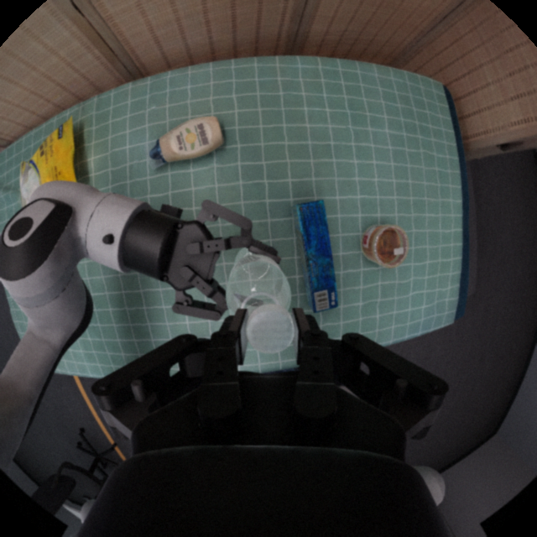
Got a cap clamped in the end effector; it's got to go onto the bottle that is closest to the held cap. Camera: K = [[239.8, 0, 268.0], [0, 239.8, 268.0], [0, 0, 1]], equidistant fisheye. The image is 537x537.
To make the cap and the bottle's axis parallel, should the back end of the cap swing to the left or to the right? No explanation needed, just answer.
right
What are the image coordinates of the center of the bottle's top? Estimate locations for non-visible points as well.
(261, 318)
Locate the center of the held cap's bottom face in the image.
(269, 324)
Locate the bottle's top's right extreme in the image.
(280, 315)
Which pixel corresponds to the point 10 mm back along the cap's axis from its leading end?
(269, 331)
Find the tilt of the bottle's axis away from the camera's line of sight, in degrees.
24°
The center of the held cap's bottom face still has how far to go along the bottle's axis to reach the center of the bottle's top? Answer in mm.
11.0 mm
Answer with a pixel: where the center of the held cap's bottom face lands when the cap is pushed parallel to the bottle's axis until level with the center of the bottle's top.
(268, 318)
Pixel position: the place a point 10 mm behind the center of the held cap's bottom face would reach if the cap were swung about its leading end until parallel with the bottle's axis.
(271, 331)
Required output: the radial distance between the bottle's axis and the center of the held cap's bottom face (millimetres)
4.9 mm
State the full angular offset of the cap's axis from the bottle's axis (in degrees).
5°
